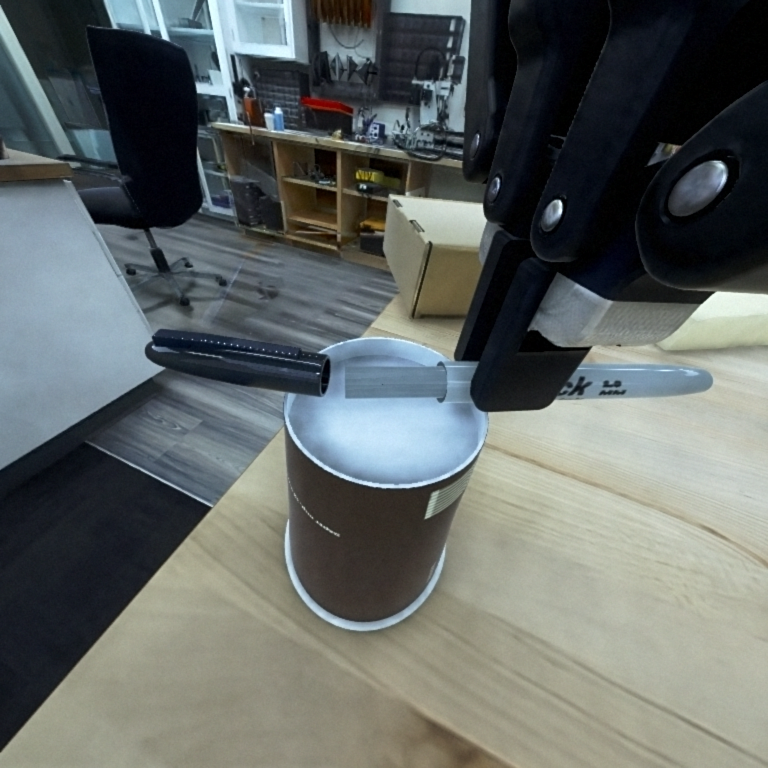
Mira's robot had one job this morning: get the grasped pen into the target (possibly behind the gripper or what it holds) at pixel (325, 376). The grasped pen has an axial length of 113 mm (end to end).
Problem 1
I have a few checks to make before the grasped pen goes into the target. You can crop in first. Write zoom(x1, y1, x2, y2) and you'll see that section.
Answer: zoom(260, 270, 440, 450)
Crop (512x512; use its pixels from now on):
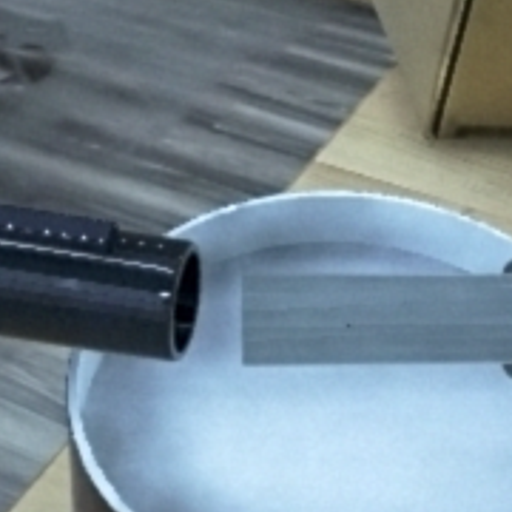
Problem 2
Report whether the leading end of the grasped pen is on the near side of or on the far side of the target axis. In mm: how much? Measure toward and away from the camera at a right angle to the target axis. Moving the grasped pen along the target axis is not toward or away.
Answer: near side, 3.6 mm
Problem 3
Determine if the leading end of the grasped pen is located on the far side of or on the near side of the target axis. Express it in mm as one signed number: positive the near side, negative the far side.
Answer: 3.6
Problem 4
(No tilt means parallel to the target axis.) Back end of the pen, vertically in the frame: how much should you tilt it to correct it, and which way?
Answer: 9°, down
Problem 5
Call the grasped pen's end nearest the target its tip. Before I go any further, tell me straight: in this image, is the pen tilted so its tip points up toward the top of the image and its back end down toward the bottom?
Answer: No
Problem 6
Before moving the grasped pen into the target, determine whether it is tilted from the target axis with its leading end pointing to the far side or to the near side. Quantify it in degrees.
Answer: near side, 8°
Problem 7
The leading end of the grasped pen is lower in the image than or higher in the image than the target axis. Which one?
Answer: lower
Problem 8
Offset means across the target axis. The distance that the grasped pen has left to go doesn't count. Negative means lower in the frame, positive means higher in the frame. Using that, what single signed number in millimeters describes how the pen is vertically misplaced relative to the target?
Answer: -1.0 mm
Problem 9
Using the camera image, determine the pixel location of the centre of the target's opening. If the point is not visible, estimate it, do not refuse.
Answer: [187, 302]
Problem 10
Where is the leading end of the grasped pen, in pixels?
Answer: [242, 320]
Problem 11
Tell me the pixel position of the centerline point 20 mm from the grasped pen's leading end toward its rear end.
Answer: [447, 319]
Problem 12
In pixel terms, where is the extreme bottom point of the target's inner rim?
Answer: [179, 353]
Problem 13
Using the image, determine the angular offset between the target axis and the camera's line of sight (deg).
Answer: 77°
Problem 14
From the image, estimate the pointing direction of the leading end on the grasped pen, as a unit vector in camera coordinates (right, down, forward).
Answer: [-0.99, 0.01, -0.12]
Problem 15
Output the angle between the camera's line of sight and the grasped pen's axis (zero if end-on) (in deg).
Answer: 89°
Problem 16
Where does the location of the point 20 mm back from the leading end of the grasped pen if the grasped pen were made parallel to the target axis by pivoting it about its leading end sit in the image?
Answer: [450, 351]
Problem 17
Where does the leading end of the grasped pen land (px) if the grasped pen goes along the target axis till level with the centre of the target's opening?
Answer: [177, 310]
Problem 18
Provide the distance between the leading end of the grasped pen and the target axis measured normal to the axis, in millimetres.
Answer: 3.7 mm
